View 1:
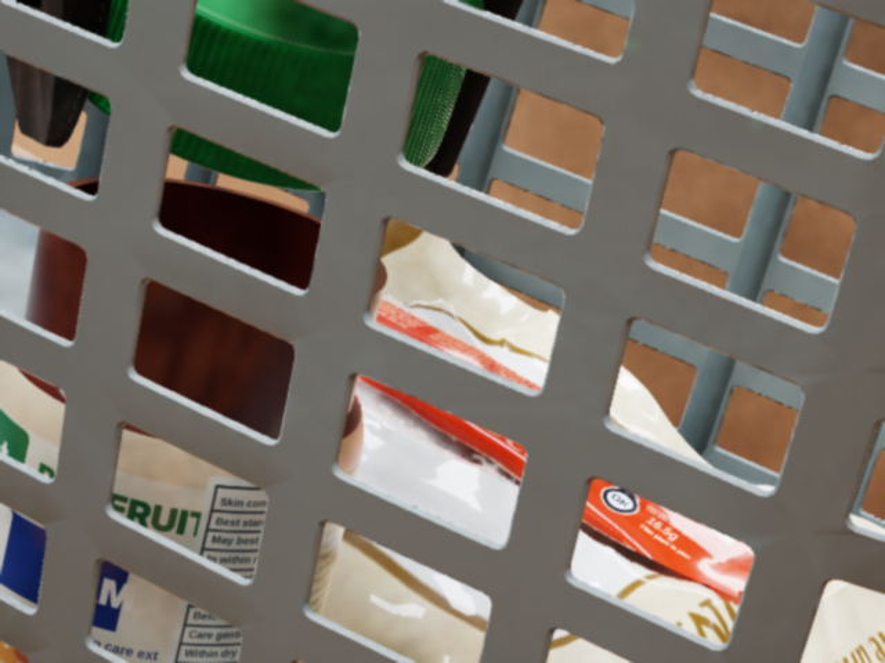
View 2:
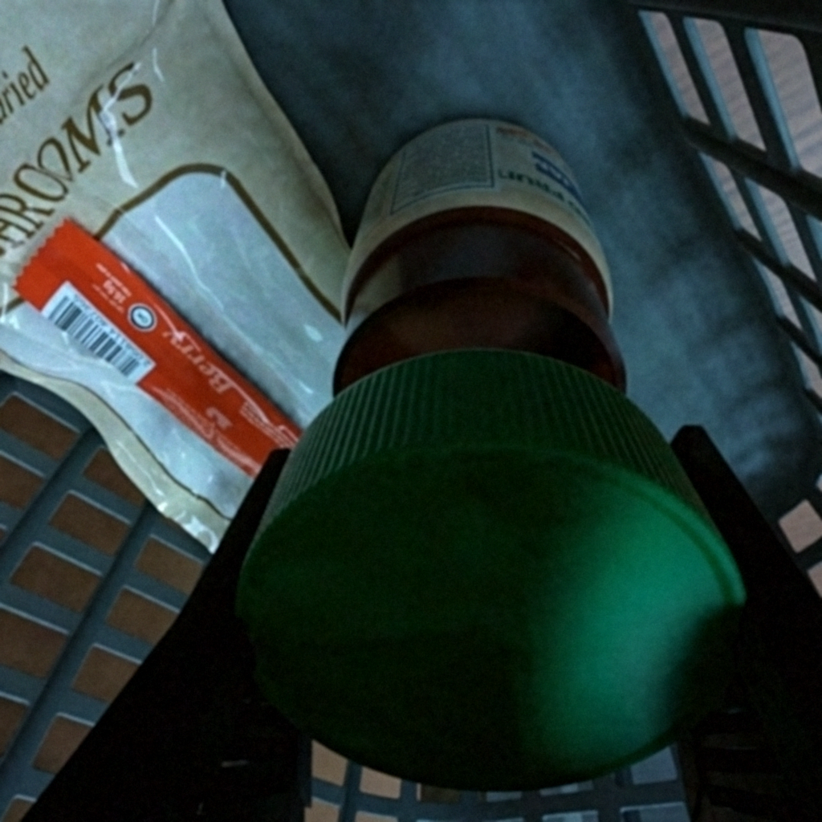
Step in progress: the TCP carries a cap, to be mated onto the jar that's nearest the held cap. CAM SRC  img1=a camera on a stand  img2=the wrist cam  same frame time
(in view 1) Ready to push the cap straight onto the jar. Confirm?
Not yet. Swing the cap's tail end 5° left and 13° away from the camera, pivoting on its leading end. Move the cap 1.1 mm right and 4.0 mm towards the camera. Then slide it straight on.

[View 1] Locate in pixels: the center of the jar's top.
(218, 236)

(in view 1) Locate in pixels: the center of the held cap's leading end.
(247, 74)

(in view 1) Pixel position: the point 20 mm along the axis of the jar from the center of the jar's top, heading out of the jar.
(243, 124)

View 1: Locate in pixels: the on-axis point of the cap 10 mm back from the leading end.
(264, 22)

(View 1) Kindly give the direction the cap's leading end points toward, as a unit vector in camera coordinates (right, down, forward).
[-0.31, 0.79, 0.53]

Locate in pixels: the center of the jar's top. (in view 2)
(475, 406)

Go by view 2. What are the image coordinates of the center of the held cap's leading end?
(475, 532)

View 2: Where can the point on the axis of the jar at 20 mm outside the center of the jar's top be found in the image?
(477, 483)

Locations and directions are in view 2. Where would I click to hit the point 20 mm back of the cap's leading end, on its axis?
(479, 628)

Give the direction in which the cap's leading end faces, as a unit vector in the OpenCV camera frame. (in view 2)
[0.07, -0.47, 0.88]

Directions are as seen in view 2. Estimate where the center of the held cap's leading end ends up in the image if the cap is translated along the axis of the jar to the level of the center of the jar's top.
(472, 421)

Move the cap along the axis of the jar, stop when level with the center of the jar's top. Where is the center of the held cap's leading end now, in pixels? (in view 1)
(213, 227)
